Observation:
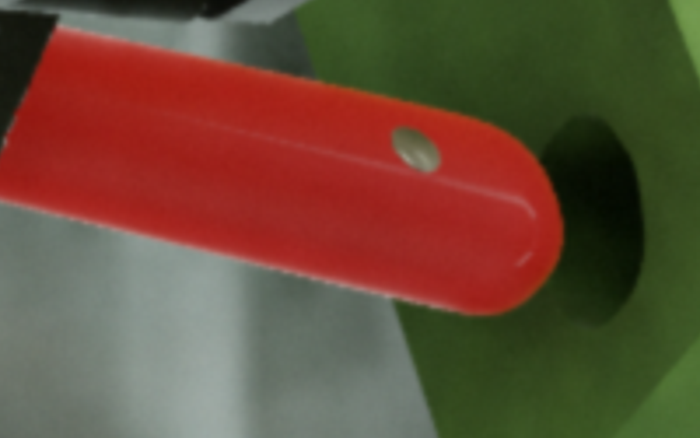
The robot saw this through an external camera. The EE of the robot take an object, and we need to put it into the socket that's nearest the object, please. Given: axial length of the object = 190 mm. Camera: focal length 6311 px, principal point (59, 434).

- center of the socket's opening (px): (587, 220)
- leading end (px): (545, 233)
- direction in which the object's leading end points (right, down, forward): [0.84, 0.17, 0.51]
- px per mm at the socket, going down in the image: 12.5
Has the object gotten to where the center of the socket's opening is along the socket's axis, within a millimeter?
no
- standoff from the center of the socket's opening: 0.33 cm
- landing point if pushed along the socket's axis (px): (578, 241)
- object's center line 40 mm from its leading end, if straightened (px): (128, 134)
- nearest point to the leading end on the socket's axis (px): (554, 213)
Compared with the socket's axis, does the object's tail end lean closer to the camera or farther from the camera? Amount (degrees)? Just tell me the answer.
closer, 0.2°
